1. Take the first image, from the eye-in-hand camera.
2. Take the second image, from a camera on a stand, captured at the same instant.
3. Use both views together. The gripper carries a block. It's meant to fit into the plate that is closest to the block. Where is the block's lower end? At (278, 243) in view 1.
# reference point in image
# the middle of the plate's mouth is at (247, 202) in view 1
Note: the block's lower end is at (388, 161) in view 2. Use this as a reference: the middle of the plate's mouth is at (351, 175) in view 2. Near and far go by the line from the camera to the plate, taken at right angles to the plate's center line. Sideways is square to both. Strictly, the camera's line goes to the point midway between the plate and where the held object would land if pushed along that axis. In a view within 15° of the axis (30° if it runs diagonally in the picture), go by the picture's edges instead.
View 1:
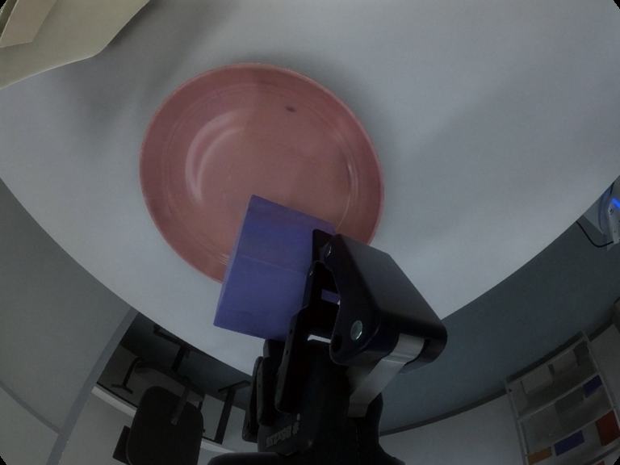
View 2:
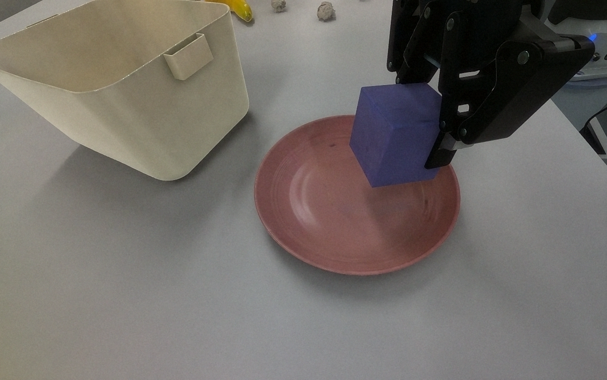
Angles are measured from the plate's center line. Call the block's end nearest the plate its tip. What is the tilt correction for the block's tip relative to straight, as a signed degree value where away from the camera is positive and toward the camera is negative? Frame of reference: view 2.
+7.2°
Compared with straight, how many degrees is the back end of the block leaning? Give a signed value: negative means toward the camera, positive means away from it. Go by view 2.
+7.2°
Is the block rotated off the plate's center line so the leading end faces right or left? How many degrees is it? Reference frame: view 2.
left, 5.3 degrees
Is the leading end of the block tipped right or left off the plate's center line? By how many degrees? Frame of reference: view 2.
left, 5.3 degrees
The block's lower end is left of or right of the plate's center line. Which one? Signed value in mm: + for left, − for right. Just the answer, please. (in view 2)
-32.8
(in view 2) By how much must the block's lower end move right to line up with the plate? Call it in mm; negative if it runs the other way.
-32.8
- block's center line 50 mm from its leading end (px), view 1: (275, 295)
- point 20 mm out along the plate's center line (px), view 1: (238, 216)
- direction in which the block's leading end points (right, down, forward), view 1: [-0.06, -0.56, 0.83]
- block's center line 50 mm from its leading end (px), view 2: (405, 113)
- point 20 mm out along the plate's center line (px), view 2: (352, 162)
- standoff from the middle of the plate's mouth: 19.5 mm
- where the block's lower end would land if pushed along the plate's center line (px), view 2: (385, 174)
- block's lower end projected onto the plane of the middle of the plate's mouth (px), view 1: (283, 228)
